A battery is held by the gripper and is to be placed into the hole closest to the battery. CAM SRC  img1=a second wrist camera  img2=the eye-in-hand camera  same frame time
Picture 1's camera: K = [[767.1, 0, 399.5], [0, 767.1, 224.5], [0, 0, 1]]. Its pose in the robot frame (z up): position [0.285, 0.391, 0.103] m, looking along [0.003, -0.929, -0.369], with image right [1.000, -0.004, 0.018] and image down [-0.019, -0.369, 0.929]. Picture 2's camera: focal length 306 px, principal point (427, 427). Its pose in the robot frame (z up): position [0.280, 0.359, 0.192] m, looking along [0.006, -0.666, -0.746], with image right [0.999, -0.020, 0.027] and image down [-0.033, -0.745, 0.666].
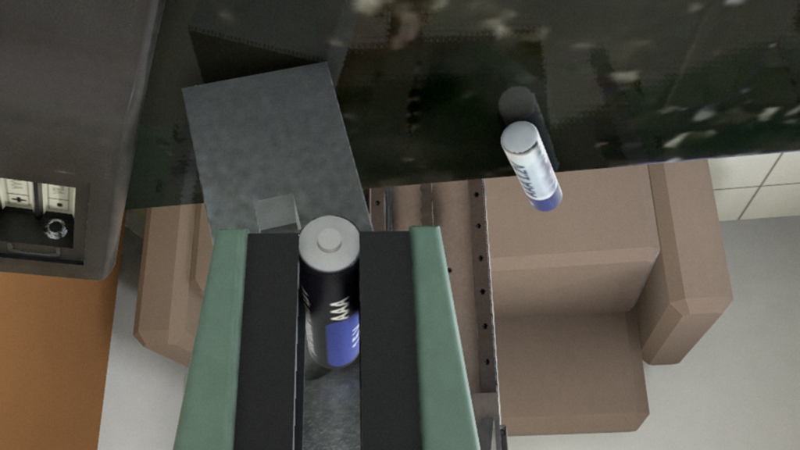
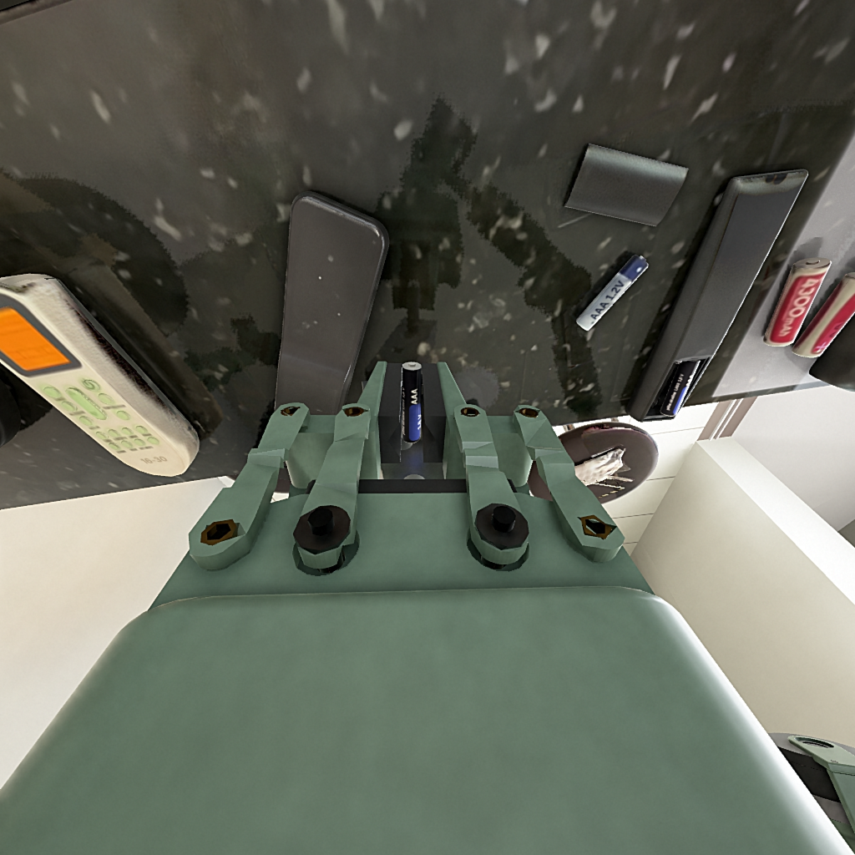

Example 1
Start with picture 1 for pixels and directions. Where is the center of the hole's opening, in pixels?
(308, 349)
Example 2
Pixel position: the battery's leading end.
(334, 345)
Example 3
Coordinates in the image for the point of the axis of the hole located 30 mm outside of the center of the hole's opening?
(302, 309)
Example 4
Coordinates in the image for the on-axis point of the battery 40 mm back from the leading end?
(330, 252)
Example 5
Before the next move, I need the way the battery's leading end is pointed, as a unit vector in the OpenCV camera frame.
[-0.06, 0.49, 0.87]
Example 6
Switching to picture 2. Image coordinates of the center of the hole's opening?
(401, 442)
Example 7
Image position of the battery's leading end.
(411, 438)
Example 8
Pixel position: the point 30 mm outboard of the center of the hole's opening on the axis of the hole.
(402, 399)
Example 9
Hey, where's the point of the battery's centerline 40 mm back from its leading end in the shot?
(411, 372)
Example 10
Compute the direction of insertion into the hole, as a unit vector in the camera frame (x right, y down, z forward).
[-0.06, 0.75, 0.66]
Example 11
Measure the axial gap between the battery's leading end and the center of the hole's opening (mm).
3.0 mm
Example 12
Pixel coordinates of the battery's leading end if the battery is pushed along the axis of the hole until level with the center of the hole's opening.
(410, 442)
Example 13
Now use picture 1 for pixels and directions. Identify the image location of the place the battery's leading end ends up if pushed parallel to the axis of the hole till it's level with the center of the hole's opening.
(334, 349)
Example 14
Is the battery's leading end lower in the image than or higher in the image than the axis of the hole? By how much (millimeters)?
Higher, 0.2 mm
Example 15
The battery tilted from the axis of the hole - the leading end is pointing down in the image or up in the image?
Down
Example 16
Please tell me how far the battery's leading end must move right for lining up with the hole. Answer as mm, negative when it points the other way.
-5.3
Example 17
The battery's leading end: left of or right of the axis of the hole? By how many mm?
Right, 5.3 mm
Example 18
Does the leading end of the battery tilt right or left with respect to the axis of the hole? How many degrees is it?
Right, 1°
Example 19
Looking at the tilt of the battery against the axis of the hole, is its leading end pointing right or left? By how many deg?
Right, 1°
